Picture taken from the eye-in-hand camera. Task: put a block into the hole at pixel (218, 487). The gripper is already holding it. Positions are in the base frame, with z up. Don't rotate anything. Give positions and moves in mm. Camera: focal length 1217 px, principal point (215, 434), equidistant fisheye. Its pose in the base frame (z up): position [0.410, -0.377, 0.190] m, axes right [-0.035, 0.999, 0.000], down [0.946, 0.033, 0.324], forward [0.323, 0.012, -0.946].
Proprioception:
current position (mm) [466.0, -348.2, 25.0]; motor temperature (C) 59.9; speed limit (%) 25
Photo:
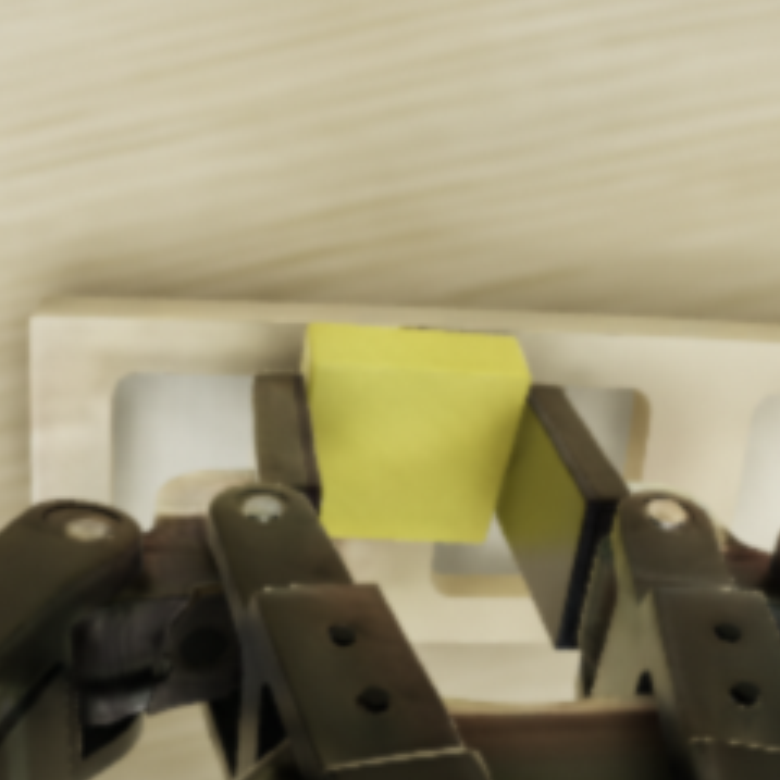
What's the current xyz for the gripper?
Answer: [466.0, -348.2, 25.0]

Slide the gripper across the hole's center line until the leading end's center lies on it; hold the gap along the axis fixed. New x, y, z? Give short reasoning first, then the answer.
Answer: Now at [466.0, -348.2, 25.0]
Move by [15.1, -25.6, 0.0]
x: 466.0 + 15.1 = 481.1
y: -348.2 - 25.6 = -373.8
z: 25.0 + 0.0 = 25.0
Answer: [481.1, -373.8, 25.0]
